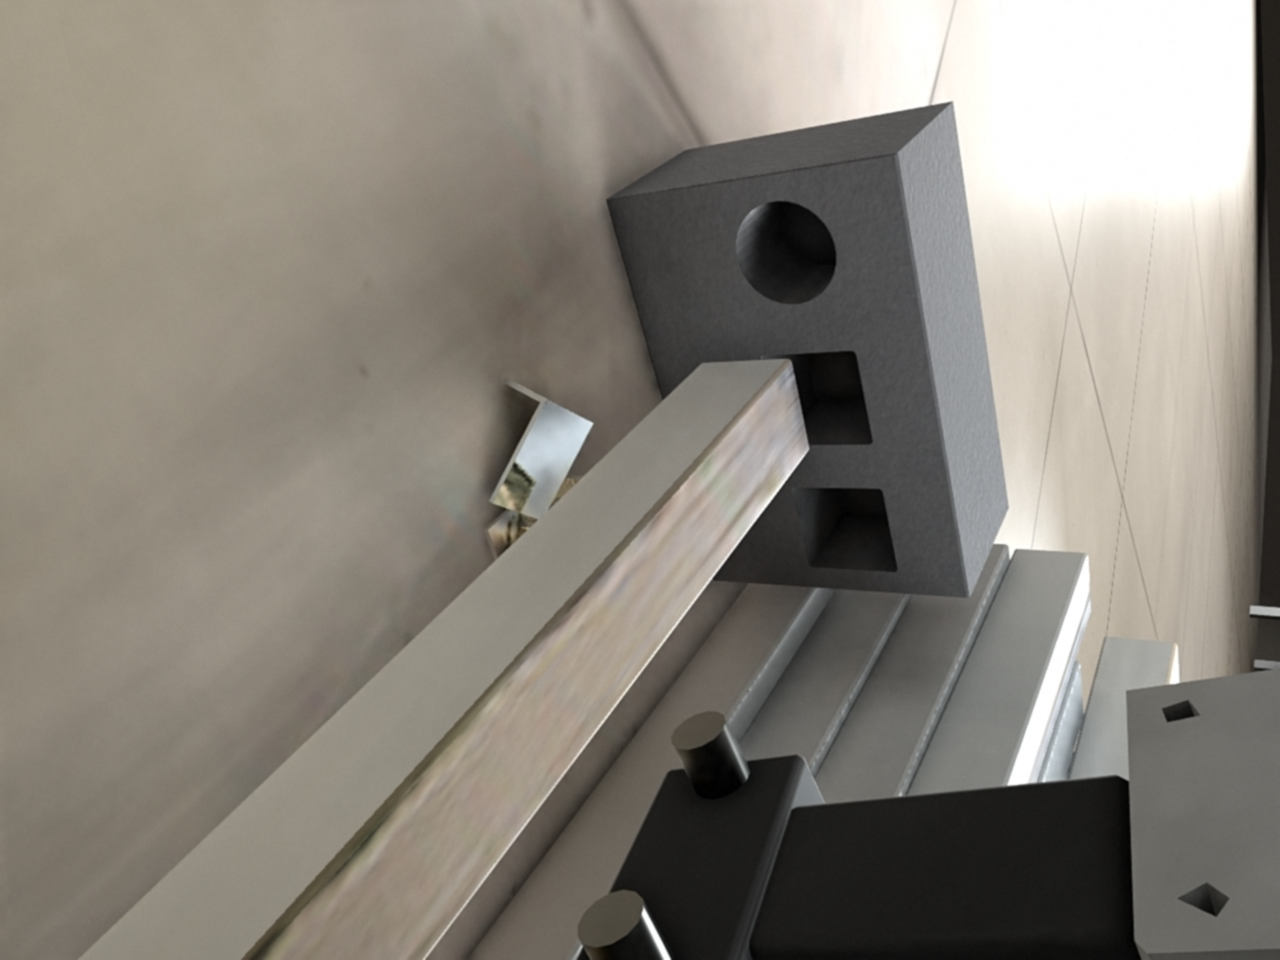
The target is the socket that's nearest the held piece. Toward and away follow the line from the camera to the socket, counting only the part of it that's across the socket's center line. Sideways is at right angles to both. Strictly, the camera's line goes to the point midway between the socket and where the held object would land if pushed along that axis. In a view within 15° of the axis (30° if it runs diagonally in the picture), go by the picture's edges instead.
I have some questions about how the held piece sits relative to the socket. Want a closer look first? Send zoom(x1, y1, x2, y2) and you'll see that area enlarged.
zoom(520, 210, 990, 680)
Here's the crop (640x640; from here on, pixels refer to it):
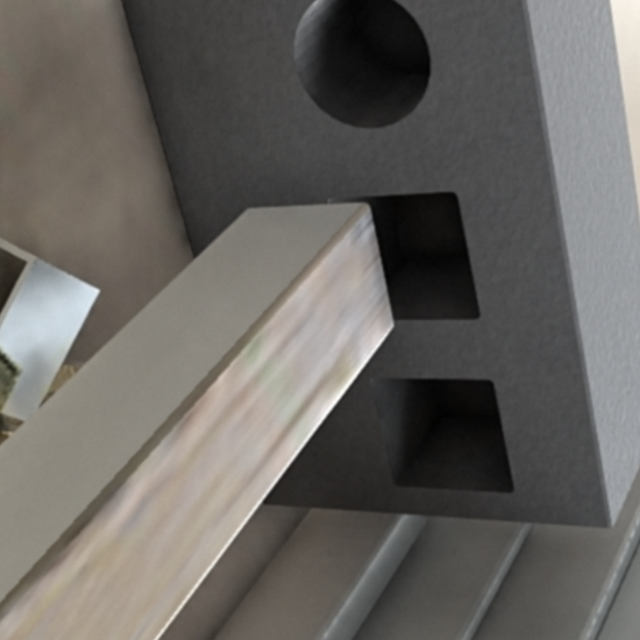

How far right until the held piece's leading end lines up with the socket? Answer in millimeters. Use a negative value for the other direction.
10.2

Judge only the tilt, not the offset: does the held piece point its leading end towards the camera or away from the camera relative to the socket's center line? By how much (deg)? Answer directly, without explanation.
Away, 1°

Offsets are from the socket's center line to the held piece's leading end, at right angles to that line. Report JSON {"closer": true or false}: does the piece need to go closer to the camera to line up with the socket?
{"closer": false}

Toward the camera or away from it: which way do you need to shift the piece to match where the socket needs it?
Away

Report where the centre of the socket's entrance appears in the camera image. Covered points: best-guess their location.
(403, 258)

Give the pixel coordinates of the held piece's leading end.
(319, 268)

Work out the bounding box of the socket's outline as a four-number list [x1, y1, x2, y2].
[326, 191, 481, 320]

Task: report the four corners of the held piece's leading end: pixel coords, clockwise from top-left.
(244, 208), (369, 202), (394, 328), (273, 329)

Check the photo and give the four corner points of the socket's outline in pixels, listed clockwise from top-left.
(326, 198), (456, 191), (481, 319), (355, 320)

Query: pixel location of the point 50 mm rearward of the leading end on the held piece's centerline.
(182, 421)

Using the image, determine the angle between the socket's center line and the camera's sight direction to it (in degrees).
34°

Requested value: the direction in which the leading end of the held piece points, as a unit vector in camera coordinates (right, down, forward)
[0.47, -0.48, 0.74]

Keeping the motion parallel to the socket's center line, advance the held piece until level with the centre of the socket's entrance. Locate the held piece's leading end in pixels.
(380, 198)
